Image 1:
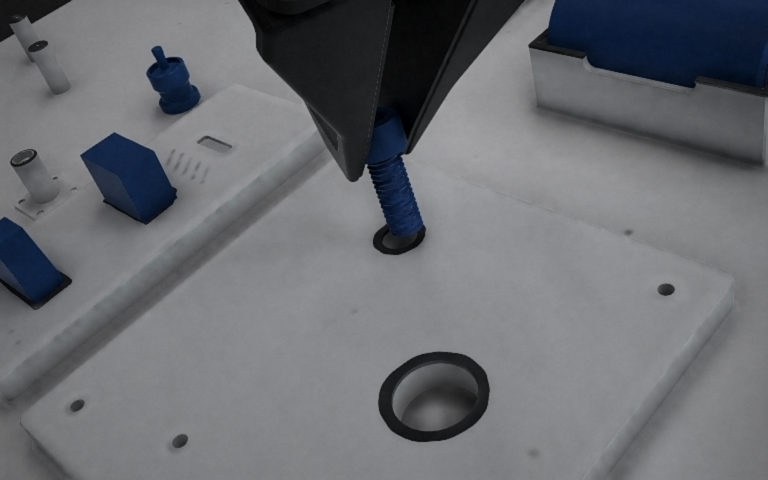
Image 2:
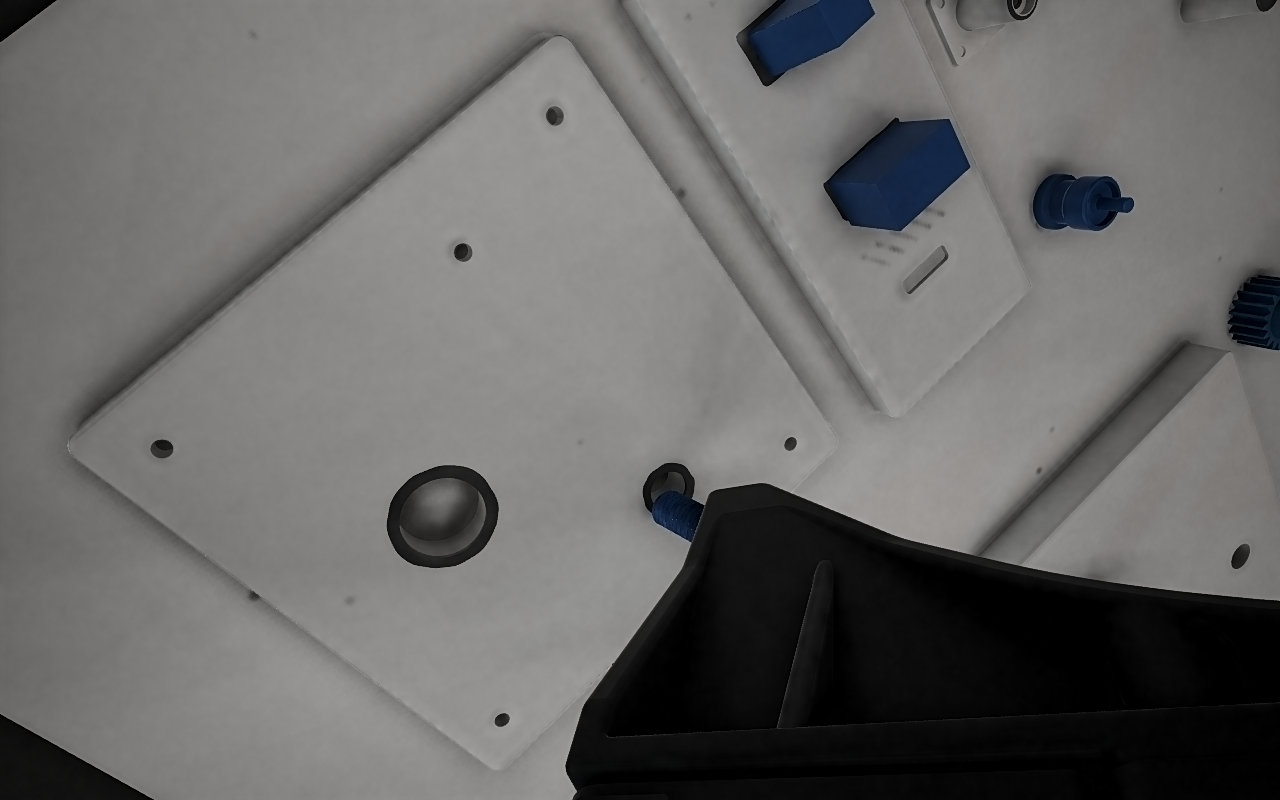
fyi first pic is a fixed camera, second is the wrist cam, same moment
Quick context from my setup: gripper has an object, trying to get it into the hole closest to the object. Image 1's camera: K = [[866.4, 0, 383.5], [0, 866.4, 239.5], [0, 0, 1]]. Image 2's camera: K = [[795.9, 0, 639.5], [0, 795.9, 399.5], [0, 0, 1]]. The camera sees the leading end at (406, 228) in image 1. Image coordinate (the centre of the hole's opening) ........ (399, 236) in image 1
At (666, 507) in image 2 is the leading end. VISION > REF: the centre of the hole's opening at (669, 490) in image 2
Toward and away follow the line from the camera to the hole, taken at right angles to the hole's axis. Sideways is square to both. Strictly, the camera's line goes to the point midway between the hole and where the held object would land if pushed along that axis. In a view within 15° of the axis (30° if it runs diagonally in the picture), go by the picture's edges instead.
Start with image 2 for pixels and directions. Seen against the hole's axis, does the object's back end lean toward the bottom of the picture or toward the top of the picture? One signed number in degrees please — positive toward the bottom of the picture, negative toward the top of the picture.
-10
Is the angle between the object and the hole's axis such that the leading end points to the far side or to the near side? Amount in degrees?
7 deg to the near side
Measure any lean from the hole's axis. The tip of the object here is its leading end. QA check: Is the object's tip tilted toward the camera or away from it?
The tip is tilted 7° toward the camera.
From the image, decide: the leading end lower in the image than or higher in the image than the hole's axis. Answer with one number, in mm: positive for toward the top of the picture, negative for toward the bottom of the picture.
-3.1
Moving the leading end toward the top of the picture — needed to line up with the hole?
yes
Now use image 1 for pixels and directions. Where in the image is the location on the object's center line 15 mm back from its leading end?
(387, 172)
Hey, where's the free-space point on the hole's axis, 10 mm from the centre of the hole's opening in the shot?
(389, 204)
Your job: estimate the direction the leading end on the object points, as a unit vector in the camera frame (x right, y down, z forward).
[0.31, 0.83, 0.46]
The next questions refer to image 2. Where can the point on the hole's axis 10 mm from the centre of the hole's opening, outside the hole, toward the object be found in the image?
(688, 507)
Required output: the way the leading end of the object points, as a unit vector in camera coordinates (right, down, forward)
[-0.57, -0.19, 0.80]
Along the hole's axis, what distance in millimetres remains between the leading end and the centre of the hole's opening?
3.5 mm
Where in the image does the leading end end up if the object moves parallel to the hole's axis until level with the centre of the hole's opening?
(659, 501)
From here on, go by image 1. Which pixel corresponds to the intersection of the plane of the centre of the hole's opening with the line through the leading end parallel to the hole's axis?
(410, 239)
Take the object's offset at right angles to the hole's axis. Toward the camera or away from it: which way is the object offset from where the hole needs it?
Toward
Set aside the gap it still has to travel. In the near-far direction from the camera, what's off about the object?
It's too near the camera.
